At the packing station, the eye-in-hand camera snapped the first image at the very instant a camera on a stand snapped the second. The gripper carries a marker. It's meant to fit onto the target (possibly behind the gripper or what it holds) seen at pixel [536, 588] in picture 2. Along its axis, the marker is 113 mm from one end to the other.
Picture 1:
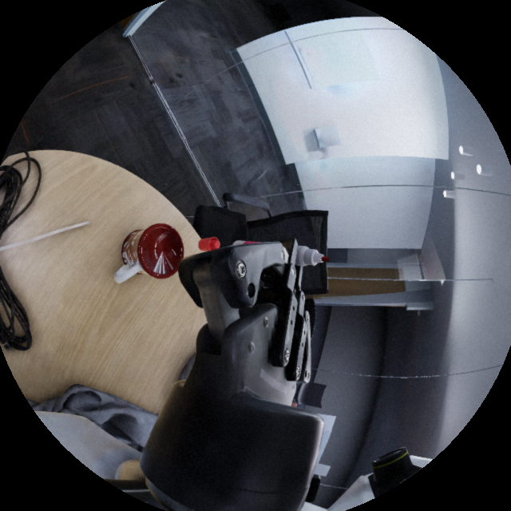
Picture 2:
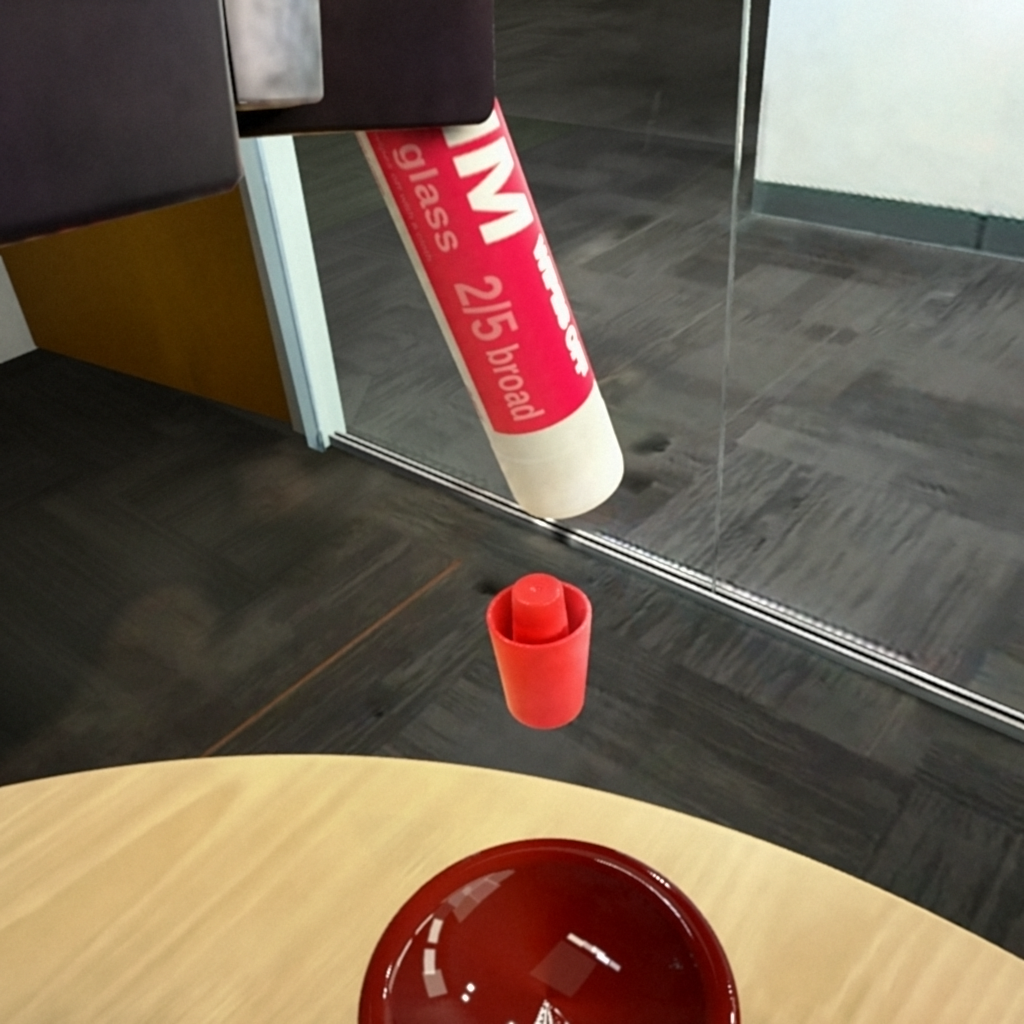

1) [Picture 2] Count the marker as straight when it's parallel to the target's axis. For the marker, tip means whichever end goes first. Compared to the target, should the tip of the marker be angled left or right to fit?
Left.

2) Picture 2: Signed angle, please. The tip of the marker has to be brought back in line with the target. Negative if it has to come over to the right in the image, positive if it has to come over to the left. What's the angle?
14.9°

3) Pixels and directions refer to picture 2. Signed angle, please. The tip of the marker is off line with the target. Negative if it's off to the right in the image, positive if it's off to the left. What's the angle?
-14.9°

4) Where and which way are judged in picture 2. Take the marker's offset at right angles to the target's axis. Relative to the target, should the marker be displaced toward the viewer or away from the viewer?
Away from the viewer

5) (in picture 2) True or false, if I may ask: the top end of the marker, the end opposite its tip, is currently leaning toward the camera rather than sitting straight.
True

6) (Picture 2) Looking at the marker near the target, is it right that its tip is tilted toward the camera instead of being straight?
No

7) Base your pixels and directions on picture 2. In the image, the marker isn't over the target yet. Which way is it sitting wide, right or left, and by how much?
Right, 6.5 mm

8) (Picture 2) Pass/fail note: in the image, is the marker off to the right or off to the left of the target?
Off to the right
